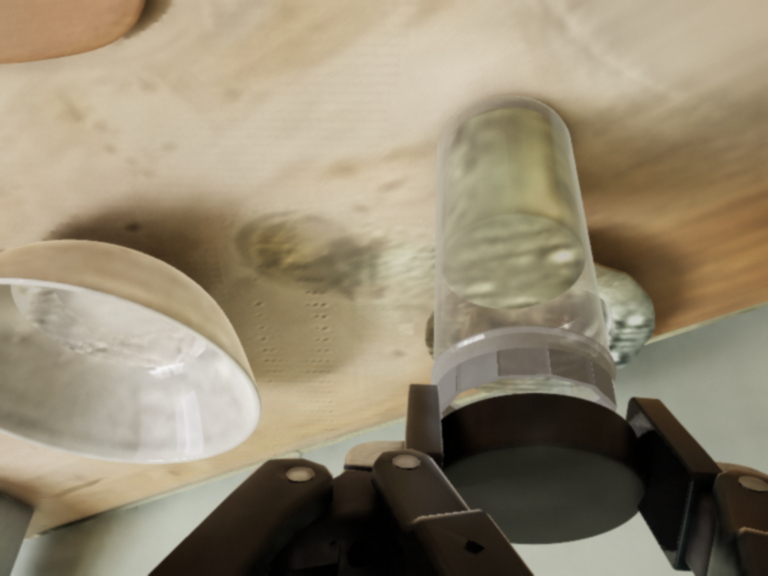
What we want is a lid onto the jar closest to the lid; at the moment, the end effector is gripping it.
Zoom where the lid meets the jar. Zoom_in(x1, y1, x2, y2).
zoom_in(390, 260, 690, 560)
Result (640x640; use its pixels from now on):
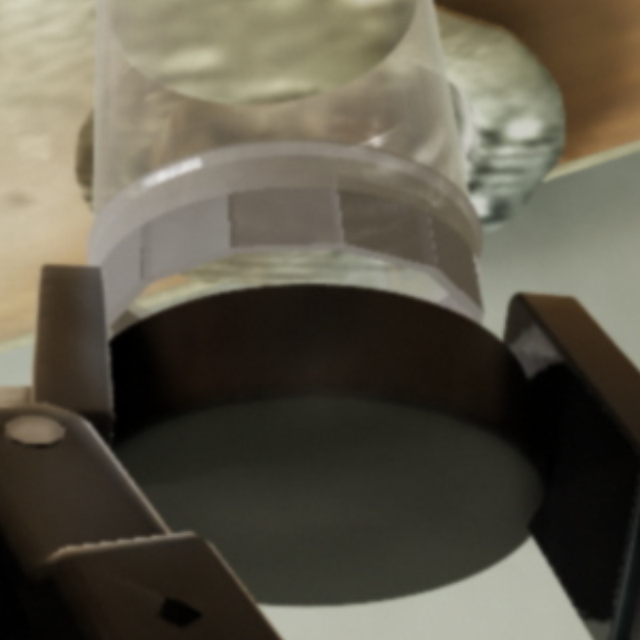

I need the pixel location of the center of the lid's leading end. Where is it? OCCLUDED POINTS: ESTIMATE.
(295, 409)

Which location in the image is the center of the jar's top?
(288, 344)

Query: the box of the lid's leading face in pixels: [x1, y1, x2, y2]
[73, 281, 528, 510]

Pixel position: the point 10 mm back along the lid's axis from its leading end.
(302, 491)

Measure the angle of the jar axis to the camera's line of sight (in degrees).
62.6

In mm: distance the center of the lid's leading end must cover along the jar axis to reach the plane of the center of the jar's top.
8 mm

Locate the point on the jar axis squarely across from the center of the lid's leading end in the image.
(294, 406)

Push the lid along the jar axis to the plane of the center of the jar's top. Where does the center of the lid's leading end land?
(289, 347)

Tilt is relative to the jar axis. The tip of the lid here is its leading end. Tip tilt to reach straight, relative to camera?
4.6° toward the camera.

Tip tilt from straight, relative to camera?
4.6° away from the camera.

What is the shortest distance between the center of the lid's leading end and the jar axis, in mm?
1
